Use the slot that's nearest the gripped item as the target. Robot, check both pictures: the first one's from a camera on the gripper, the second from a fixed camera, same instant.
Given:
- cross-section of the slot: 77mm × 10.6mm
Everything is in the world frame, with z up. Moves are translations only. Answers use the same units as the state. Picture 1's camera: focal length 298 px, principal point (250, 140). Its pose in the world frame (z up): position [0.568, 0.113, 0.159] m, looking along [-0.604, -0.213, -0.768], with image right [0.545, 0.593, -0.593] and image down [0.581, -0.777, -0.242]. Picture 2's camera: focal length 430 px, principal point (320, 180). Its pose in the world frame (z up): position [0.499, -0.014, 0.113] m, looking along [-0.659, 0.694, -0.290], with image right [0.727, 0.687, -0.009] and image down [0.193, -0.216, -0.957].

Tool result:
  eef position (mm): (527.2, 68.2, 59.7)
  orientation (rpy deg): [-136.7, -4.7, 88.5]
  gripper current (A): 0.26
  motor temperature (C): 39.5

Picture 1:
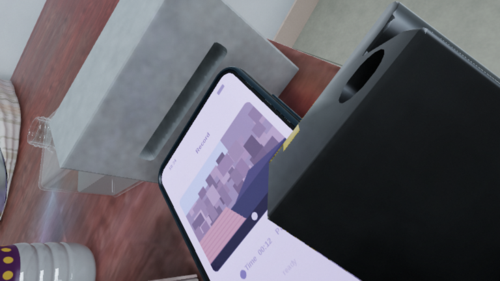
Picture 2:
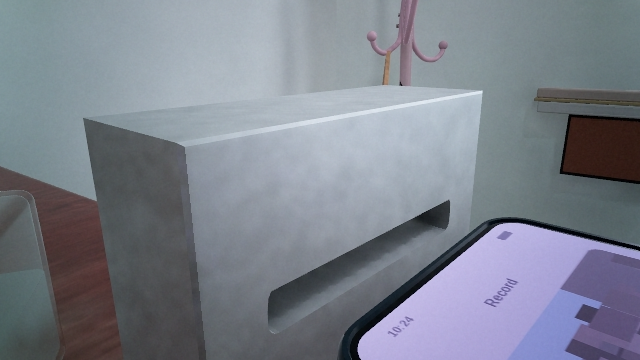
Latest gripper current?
0.26 A
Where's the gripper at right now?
(527.2, 68.2, 59.7)
